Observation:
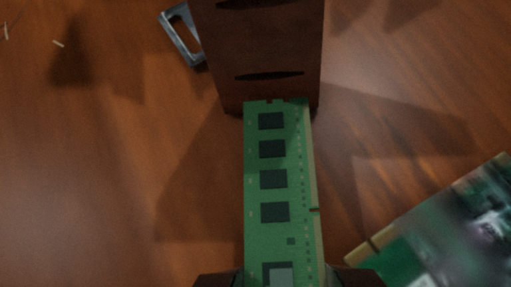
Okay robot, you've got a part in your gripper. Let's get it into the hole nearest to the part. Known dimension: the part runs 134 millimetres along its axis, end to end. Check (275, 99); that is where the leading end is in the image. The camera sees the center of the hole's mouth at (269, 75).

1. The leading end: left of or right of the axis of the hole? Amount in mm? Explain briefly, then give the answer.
Leading end at (275, 99), hole at (269, 75)
Gap along the axis ≈ 12.1 mm
Pushed straight in, it lands at (274, 78)
Its miss has a component of 5.2 px right
Scale that way ≈ 2.11 px/mm
Offset = 5.2 / 2.11 = 2.5 mm
=> 2.5 mm right

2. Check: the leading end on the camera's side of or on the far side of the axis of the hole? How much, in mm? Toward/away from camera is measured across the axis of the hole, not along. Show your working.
Leading end at (275, 99), hole at (269, 75)
Gap along the axis ≈ 12.1 mm
Pushed straight in, it lands at (274, 78)
Its miss has a component of 2.6 px away from the camera
Scale that way ≈ 1.23 px/mm
Offset = 2.6 / 1.23 = 2.1 mm
=> 2.1 mm to the far side

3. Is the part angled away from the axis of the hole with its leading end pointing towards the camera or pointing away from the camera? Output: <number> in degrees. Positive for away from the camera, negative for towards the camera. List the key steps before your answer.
If it were straight, the part would be seen about 58° from end-on
It's seen about 55° from end-on
Its back end leans 58 - 55 = 3° towards the camera, so its leading end points away from the camera
=> 3
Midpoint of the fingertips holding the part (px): (284, 271)
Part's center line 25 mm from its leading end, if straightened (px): (277, 148)
